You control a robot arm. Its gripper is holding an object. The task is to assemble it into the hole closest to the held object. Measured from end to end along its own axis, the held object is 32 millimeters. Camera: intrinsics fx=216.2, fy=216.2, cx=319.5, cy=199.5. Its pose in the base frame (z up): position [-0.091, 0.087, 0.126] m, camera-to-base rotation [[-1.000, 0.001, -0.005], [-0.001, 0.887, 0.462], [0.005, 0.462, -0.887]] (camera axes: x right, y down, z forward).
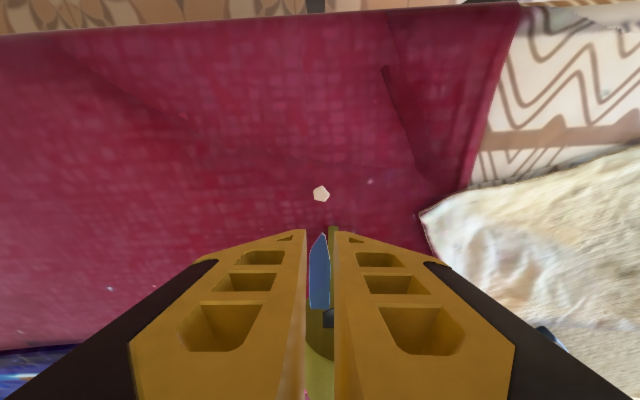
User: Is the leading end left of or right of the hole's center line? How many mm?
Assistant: left, 8.4 mm
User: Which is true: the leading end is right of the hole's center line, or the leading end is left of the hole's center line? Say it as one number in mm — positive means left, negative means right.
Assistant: 8.4
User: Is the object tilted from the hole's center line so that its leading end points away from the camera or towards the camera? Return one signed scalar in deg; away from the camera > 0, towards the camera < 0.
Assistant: -17
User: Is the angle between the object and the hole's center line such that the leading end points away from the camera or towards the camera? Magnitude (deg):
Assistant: towards, 17°
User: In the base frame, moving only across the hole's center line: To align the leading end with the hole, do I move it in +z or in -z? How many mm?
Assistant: +z, 0.6 mm
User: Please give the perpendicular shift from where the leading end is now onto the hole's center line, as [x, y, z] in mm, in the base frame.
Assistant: [-8.4, 0.0, 0.6]
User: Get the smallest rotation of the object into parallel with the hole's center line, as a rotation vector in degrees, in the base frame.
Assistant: [-17, 0, 0]
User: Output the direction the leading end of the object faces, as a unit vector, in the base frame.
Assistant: [0.01, 0.95, 0.30]
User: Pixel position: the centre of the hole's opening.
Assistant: (339, 317)
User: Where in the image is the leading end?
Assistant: (319, 307)
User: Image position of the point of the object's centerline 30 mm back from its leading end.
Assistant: (320, 237)
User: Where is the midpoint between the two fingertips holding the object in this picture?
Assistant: (320, 245)
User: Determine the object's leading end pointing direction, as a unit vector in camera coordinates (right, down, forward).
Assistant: [-0.01, 0.98, 0.18]
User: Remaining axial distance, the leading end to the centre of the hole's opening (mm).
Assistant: 5.5 mm
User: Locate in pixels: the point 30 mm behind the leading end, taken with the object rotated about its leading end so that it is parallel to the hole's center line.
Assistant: (319, 250)
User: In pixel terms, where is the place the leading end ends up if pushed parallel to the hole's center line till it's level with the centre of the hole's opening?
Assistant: (319, 316)
